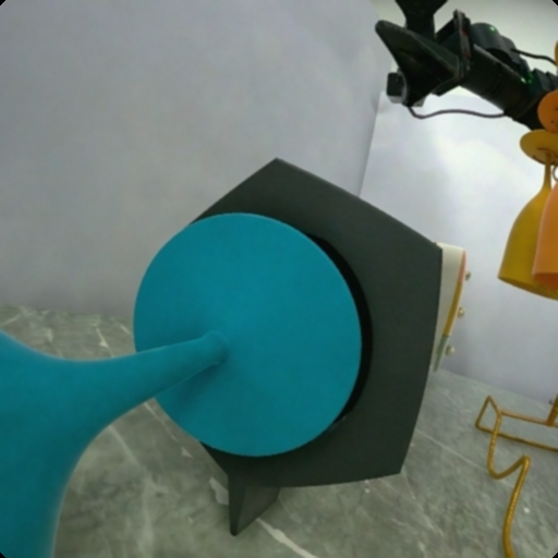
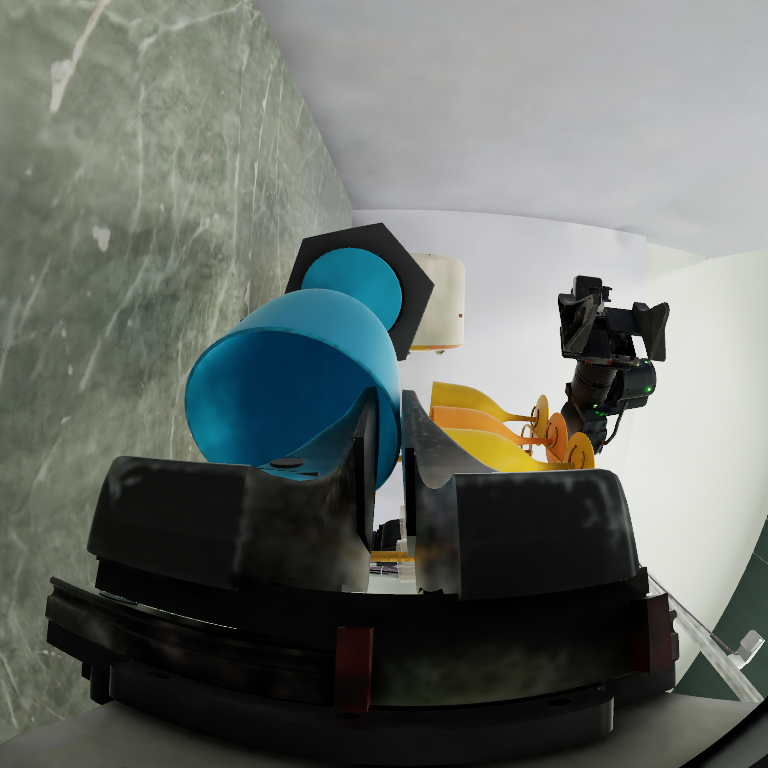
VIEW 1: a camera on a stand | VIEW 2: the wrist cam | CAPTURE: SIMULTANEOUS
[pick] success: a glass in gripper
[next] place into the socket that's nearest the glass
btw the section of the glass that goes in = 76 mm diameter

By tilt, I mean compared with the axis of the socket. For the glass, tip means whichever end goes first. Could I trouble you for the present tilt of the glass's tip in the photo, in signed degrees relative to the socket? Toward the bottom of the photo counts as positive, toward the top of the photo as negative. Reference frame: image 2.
-15.6°
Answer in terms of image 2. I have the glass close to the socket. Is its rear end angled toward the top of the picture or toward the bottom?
Bottom
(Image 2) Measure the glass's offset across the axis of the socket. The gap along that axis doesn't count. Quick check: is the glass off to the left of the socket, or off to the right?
It's off to the left.
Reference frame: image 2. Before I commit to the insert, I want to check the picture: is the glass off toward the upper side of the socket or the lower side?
It's off toward the upper side in the picture.
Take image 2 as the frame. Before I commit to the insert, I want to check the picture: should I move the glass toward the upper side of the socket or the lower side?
Move it toward the lower side in the picture.
